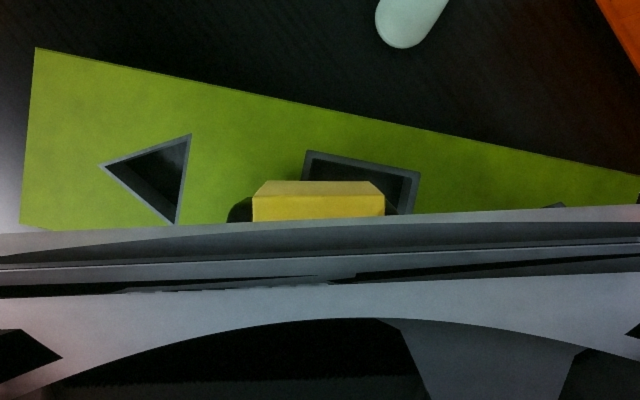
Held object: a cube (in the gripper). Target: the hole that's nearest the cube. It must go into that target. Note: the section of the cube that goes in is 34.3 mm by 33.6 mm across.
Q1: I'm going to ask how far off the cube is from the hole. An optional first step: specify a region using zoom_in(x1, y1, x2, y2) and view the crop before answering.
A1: zoom_in(220, 90, 500, 370)
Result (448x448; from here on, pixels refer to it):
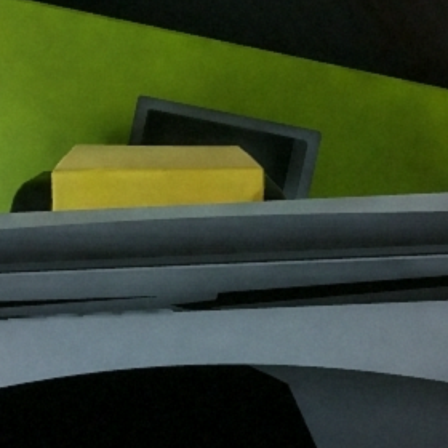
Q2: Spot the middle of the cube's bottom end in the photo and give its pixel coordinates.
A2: (158, 225)
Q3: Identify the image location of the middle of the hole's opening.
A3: (212, 203)
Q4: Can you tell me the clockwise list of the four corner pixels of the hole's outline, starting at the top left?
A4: (148, 107), (312, 141), (274, 295), (115, 263)
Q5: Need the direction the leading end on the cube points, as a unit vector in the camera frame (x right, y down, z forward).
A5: [-0.01, -0.16, 0.99]
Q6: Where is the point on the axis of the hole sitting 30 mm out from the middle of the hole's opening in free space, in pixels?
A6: (224, 241)
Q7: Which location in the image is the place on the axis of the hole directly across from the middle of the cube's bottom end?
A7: (214, 210)
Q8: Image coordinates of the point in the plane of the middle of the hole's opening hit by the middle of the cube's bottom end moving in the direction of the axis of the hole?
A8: (158, 218)
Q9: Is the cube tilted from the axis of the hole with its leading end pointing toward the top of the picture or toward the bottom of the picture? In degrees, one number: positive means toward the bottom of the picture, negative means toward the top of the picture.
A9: +1
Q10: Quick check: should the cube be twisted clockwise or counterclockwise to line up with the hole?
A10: clockwise
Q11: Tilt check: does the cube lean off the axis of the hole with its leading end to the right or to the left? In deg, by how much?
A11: 1° left
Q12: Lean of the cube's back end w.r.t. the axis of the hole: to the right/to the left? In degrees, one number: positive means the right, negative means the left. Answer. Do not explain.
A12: +1
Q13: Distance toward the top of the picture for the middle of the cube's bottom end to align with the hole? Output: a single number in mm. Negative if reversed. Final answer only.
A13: +3
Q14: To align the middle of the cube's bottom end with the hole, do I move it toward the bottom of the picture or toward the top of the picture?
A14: up
